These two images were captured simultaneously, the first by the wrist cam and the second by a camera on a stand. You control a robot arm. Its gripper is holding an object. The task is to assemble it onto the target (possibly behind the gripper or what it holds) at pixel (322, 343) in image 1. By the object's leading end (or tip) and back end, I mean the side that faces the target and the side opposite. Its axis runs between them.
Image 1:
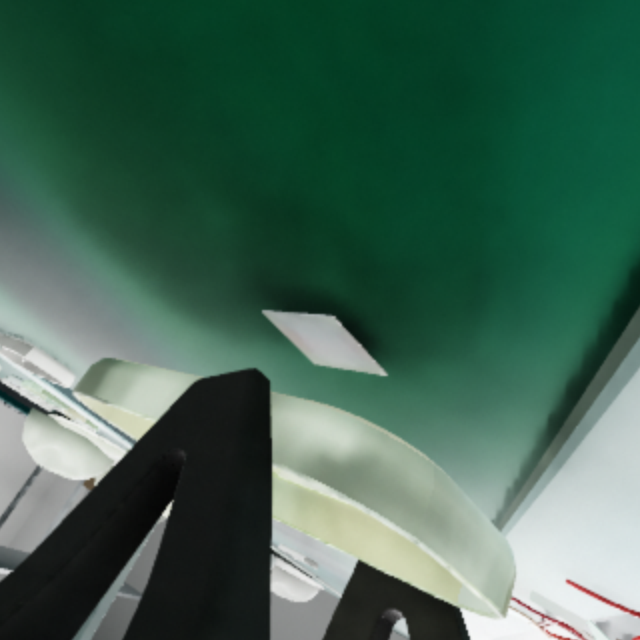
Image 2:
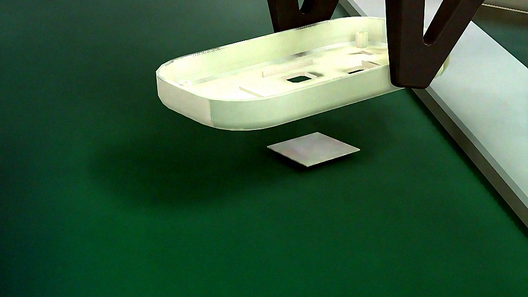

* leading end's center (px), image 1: (270,437)
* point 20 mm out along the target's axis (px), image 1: (283,422)
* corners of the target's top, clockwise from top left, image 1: (261,311), (333,315), (386,376), (314,365)
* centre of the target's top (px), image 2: (312,147)
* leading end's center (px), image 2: (306,85)
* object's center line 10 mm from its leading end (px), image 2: (305,57)
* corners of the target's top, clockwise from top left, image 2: (266,146), (317,130), (359,149), (307,166)
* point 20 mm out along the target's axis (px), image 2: (311,92)
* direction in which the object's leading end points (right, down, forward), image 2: [0.05, 0.93, 0.36]
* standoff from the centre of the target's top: 23.3 mm
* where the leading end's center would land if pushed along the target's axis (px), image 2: (308,150)
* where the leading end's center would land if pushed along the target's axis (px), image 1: (317,345)
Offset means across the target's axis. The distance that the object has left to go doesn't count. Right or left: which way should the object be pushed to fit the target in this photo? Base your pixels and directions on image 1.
It should be pushed to the right.
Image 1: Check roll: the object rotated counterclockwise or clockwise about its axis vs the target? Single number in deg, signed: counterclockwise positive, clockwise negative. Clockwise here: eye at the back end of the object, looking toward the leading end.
0
